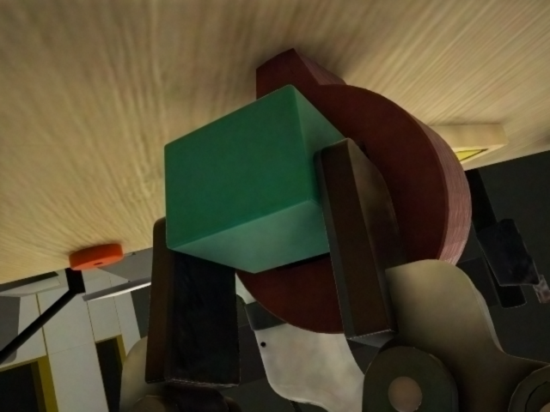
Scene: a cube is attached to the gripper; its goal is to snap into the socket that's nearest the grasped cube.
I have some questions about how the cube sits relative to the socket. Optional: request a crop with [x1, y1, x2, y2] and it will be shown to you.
[220, 110, 470, 360]
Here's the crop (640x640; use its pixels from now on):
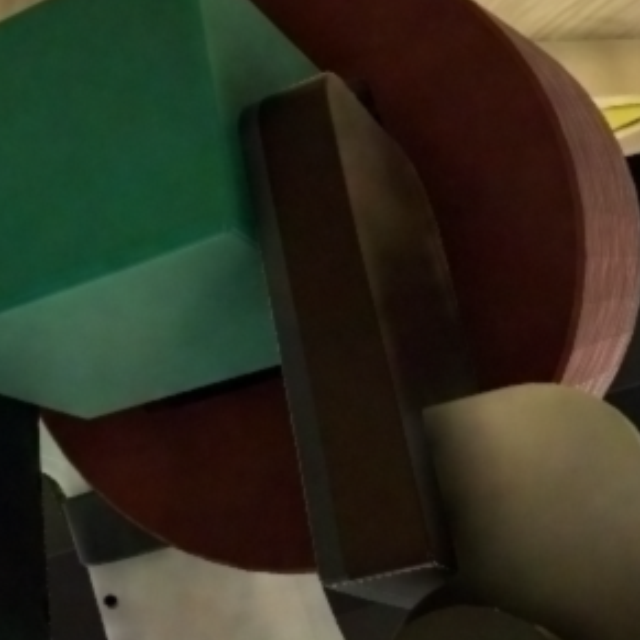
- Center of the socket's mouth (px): [250, 253]
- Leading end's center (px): [213, 260]
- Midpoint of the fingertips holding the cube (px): [116, 205]
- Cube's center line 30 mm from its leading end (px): [30, 156]
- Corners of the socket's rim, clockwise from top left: [84, 191], [364, 72], [447, 327], [146, 417]
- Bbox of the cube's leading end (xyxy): [62, 90, 399, 423]
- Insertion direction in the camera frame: [0.51, 0.01, 0.86]
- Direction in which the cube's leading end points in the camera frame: [0.52, 0.28, 0.80]
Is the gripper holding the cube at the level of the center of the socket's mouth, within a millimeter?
No
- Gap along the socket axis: 8.6 mm
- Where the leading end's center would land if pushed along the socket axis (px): [250, 260]
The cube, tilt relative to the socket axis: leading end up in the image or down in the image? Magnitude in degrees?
Down, 15.7°
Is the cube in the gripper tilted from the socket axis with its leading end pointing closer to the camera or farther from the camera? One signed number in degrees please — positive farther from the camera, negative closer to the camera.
-2.3
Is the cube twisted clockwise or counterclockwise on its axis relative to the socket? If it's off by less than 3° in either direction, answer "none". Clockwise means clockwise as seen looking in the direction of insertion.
none
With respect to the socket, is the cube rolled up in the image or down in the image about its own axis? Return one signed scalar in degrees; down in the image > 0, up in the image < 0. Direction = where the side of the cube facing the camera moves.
0.4
